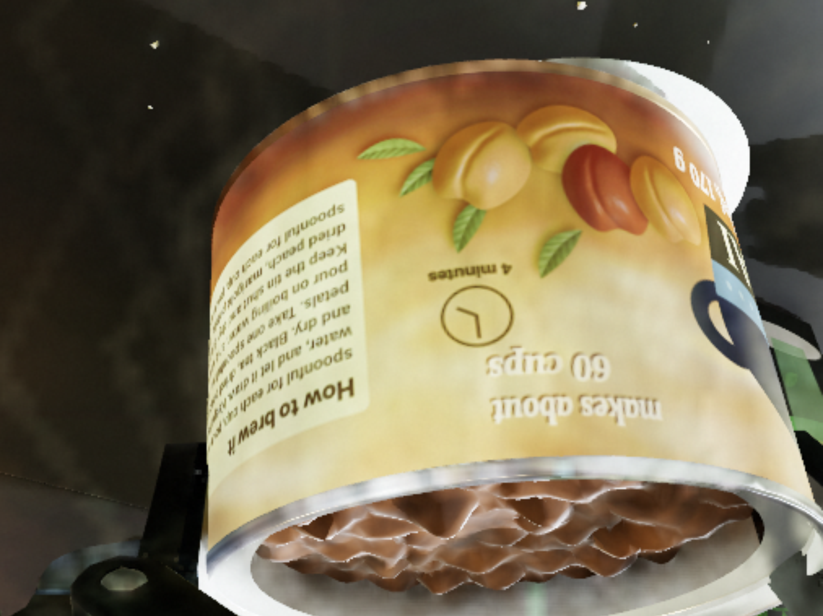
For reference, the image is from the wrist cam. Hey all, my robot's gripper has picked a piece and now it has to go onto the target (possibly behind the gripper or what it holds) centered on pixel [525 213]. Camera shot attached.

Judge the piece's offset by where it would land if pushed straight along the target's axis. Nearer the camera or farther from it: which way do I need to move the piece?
Nearer the camera.

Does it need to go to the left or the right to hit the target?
right

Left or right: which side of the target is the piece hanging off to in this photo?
left

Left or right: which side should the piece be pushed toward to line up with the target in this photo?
right
